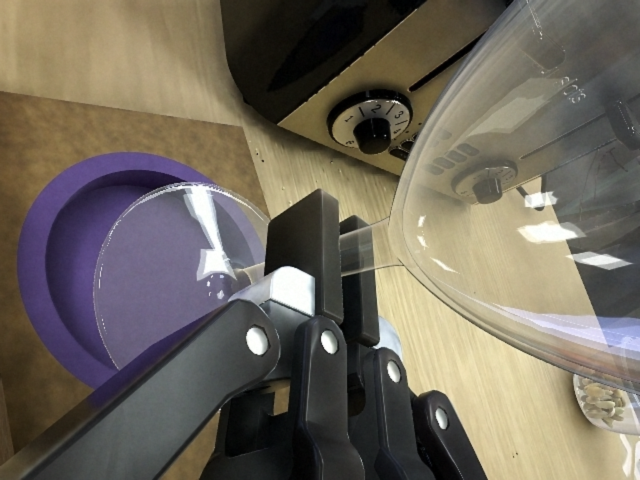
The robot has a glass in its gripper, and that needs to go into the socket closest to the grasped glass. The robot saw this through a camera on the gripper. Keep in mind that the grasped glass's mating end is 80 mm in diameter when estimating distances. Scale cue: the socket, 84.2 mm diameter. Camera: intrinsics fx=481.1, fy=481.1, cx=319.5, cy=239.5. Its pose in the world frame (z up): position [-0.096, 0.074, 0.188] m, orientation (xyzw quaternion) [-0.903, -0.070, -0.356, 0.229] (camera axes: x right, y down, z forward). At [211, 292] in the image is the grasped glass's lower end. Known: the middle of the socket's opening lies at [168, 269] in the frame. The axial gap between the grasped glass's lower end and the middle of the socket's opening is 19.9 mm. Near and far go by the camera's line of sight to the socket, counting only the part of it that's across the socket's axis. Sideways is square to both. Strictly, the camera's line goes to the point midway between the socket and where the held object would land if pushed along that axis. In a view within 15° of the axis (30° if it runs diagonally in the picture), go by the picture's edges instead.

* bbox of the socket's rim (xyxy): [45, 169, 258, 383]
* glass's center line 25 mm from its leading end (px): [254, 281]
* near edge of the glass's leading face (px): [110, 359]
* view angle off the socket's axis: 33.3°
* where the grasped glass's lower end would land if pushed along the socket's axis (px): [183, 308]
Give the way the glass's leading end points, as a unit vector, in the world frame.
[-0.03, 0.15, -0.99]
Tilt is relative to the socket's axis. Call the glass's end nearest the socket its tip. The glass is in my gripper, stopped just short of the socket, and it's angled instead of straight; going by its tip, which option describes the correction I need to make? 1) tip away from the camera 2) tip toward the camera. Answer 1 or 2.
2
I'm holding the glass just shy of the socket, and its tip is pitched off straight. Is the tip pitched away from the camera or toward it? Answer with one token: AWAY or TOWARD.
AWAY
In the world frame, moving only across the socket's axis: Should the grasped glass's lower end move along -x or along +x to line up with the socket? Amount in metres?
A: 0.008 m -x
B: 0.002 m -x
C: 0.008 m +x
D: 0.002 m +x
A
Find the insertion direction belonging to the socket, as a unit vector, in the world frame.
[0.00, 0.00, -1.00]
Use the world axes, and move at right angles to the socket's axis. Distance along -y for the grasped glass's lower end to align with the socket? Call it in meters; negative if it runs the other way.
-0.014
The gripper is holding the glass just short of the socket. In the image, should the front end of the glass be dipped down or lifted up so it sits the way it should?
down
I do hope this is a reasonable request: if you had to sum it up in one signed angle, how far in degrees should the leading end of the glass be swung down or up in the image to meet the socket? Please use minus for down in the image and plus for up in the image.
-7.4°
